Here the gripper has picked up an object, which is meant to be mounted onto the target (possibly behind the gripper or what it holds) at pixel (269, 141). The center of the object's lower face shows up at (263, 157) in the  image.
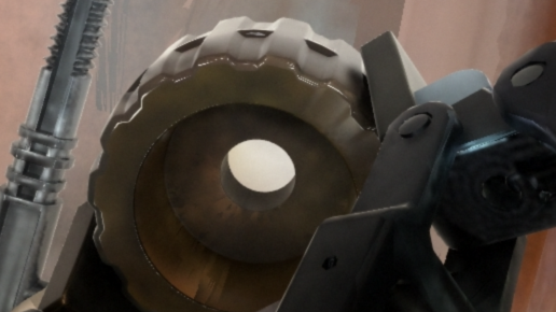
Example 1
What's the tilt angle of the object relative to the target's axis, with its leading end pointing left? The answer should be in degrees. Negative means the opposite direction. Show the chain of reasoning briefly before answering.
Leading end at (263, 157)
30 mm back along its center line: (246, 209)
If it were straight, that would be at (250, 190)
The difference has a component of 4.2 px left
At about 5.55 px/mm, that's 4.2 / 5.55 = 0.8 mm
Its rear end leans asin(0.8 / 30) = 2° that way, so its leading end points right
Answer: -2
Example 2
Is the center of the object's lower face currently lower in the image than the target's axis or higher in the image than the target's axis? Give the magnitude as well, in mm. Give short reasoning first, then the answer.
Leading end at (263, 157), target at (269, 141)
Gap along the axis ≈ 5.3 mm
Pushed straight on, it lands at (265, 152)
Its miss has a component of 10.5 px down in the image
Scale that way ≈ 4.49 px/mm
Offset = 10.5 / 4.49 = 2.3 mm
Answer: 2.3 mm lower
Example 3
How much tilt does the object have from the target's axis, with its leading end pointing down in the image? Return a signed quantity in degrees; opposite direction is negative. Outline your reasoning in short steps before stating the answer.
Leading end at (263, 157)
30 mm back along its center line: (246, 209)
If it were straight, that would be at (250, 190)
The difference has a component of 19.5 px down in the image
At about 5.42 px/mm, that's 19.5 / 5.42 = 3.6 mm
Its rear end leans asin(3.6 / 30) = 7° that way, so its leading end points up in the image
Answer: -7
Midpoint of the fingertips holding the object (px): (257, 143)
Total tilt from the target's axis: 7°
